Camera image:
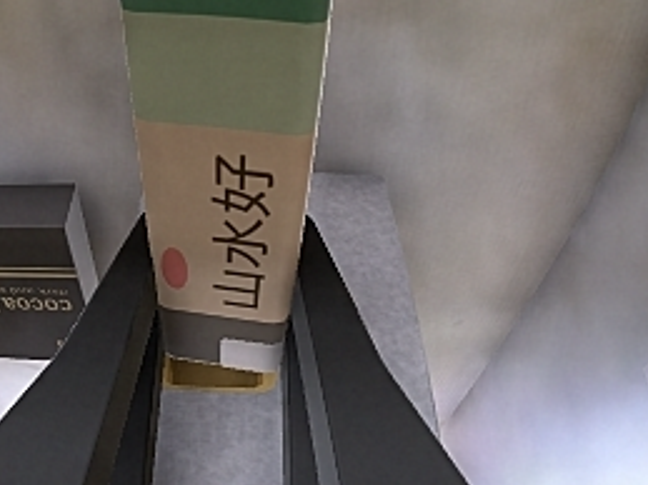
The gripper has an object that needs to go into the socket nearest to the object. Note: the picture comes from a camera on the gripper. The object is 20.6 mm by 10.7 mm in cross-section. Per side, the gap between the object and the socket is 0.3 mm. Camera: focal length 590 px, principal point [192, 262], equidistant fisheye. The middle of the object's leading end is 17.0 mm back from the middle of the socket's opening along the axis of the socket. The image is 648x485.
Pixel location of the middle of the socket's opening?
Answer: [215, 362]

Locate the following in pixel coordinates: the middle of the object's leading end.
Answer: [224, 347]

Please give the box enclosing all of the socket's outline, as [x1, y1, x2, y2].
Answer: [162, 339, 267, 387]

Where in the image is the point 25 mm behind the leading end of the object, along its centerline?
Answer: [226, 252]

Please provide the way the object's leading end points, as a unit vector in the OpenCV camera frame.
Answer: [0.03, 0.65, 0.76]

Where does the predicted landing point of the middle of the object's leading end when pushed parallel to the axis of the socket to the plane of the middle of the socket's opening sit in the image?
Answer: [223, 392]

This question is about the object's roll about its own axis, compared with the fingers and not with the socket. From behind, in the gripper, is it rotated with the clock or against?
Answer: with

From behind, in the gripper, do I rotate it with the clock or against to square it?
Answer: against

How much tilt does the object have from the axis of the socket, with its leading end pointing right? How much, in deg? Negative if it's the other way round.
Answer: 0.2

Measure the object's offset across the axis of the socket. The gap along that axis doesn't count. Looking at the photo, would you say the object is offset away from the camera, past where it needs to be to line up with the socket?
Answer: No

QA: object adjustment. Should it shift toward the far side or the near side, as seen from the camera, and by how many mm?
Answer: Far side, 6.7 mm

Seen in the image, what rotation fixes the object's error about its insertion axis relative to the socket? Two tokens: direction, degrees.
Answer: anticlockwise 8.8

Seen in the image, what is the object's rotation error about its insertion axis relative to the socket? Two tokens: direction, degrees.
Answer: clockwise 8.8

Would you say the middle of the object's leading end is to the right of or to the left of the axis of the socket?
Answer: Right

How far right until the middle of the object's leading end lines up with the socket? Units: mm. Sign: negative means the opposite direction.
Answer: -1.8

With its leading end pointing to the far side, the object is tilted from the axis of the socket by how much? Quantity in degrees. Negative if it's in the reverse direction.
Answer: -0.4
